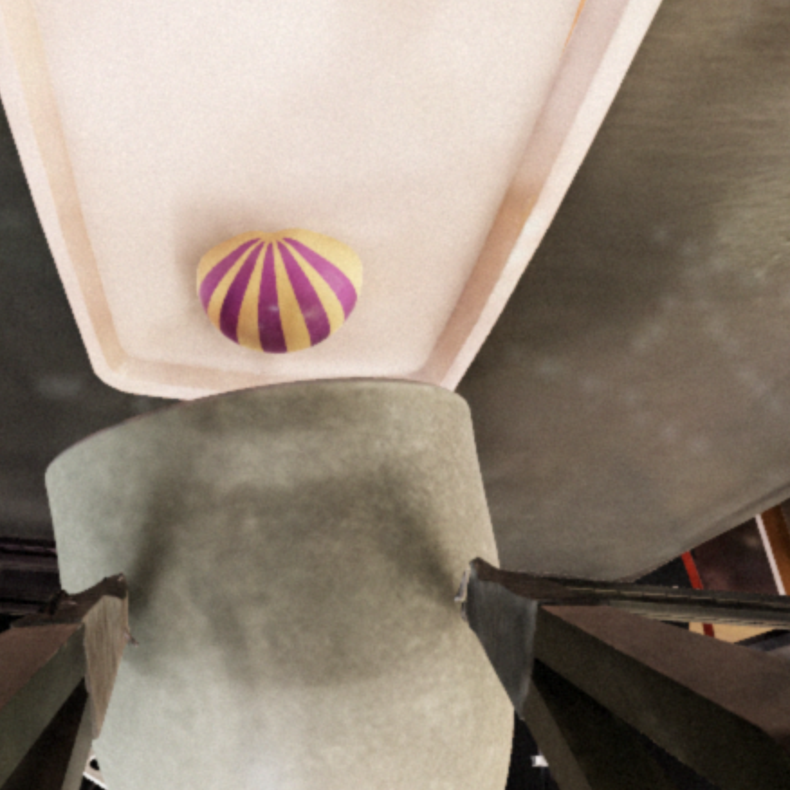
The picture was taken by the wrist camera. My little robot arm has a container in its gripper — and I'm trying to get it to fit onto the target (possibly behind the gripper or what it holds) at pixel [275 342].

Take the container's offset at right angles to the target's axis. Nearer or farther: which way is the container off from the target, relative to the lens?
Farther

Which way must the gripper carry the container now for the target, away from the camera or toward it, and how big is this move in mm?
Toward the camera, 2.9 mm.

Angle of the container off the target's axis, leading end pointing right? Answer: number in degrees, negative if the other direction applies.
-13

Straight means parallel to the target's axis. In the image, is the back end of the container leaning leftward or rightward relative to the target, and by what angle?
Rightward, 13°

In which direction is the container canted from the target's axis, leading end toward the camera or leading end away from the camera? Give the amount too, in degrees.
toward, 12°

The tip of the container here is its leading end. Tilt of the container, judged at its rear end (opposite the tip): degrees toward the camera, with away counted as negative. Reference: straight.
-12°
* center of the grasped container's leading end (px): (258, 451)
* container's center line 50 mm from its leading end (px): (286, 623)
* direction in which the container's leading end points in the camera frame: [-0.14, -0.94, 0.32]
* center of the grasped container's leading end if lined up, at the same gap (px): (270, 448)
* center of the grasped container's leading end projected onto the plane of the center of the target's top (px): (264, 346)
